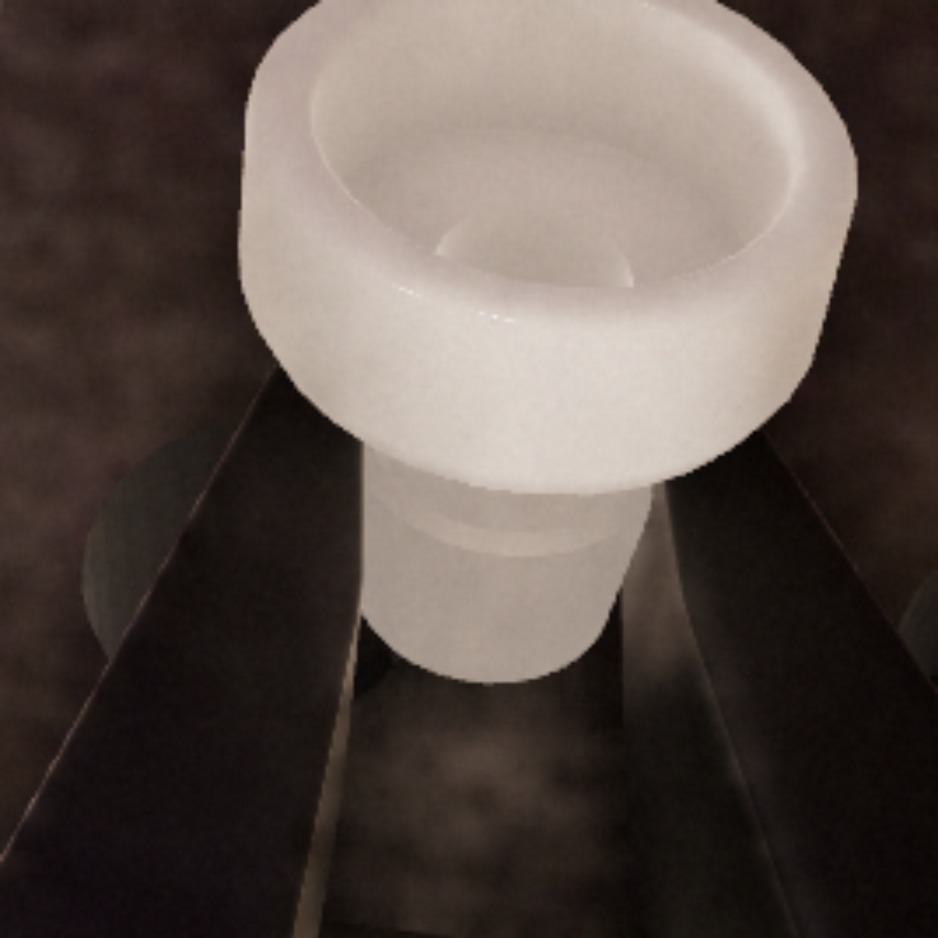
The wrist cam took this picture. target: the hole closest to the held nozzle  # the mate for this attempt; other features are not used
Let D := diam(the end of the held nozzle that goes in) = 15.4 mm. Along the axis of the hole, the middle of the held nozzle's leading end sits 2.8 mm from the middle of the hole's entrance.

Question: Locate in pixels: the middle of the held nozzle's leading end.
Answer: (481, 593)
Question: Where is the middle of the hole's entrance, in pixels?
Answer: (256, 570)
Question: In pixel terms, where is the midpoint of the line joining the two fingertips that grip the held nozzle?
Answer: (527, 407)
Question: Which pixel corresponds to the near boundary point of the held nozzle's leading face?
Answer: (474, 693)
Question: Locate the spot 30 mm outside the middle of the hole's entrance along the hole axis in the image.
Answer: (266, 215)
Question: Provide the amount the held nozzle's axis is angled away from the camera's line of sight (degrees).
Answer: 42
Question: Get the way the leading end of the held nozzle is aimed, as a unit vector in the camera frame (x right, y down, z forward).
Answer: [-0.14, 0.72, 0.68]
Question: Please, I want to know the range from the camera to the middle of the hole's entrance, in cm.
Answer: 12.5 cm
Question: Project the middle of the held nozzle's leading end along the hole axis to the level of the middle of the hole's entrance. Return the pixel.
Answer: (476, 619)
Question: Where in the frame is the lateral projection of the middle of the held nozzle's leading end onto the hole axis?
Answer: (257, 543)
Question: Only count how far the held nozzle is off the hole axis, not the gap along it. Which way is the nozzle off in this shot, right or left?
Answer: It's off to the right.
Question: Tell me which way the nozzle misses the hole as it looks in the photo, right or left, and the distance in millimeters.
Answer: Right, 10.8 millimeters
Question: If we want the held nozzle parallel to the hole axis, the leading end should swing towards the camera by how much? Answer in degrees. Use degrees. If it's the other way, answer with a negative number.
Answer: -16
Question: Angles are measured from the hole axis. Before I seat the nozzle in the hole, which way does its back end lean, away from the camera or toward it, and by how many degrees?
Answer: Away from the camera, by 16 degrees.
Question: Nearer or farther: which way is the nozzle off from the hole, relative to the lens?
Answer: Nearer
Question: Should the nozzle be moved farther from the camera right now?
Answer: Yes
